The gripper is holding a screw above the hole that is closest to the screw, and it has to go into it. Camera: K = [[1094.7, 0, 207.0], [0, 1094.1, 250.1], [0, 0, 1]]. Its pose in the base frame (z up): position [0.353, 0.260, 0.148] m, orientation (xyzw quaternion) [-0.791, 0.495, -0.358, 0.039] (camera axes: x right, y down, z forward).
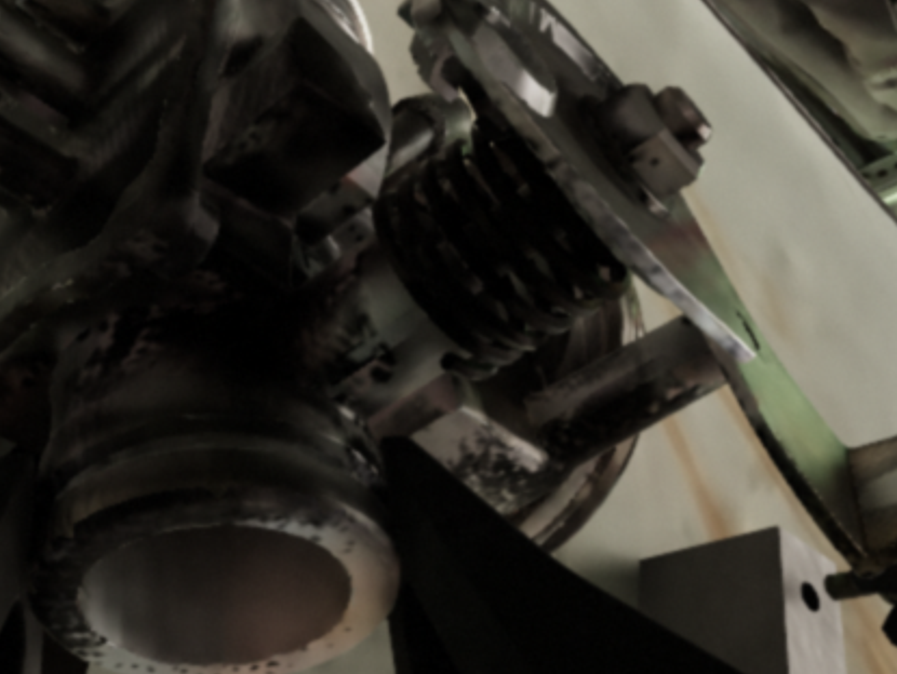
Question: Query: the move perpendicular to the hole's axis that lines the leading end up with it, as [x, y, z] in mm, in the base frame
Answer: [-1.5, 1.0, 0.0]
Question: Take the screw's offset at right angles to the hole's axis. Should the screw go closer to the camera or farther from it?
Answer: Closer
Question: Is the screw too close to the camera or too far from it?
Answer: Too far
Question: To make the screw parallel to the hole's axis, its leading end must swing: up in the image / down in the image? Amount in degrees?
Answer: down, 1°
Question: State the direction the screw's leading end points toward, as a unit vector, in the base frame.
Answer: [0.04, -0.02, -1.00]
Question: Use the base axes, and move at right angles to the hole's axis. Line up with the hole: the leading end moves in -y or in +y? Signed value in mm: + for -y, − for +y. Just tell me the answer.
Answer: -1.0
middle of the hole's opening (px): (810, 596)
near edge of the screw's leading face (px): (823, 589)
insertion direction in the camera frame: [-0.53, 0.41, 0.74]
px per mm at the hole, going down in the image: 6.0
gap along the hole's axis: 3.4 mm
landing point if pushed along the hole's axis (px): (813, 591)
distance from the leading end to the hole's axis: 1.8 mm
